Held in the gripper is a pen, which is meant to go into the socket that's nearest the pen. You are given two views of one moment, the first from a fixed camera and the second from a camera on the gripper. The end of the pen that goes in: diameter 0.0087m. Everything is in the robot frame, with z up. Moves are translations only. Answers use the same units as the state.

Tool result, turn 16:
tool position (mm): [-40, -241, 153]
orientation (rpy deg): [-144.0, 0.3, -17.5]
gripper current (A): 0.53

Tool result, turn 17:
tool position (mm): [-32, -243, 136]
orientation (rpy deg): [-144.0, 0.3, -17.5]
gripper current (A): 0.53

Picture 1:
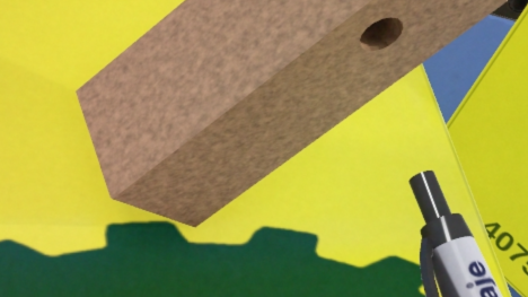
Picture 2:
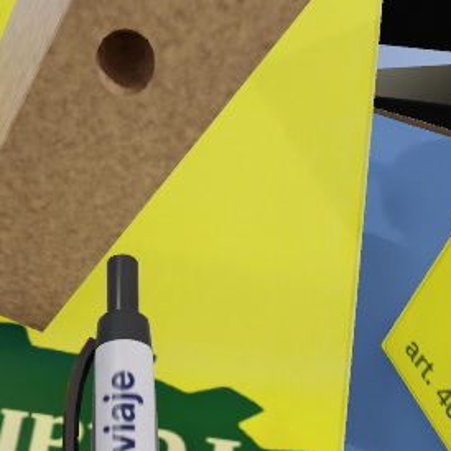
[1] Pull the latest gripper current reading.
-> 0.53 A

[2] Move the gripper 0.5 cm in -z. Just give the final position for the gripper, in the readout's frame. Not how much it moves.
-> [-32, -243, 131]

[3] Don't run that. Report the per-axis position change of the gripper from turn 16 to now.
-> [8, -2, -17]
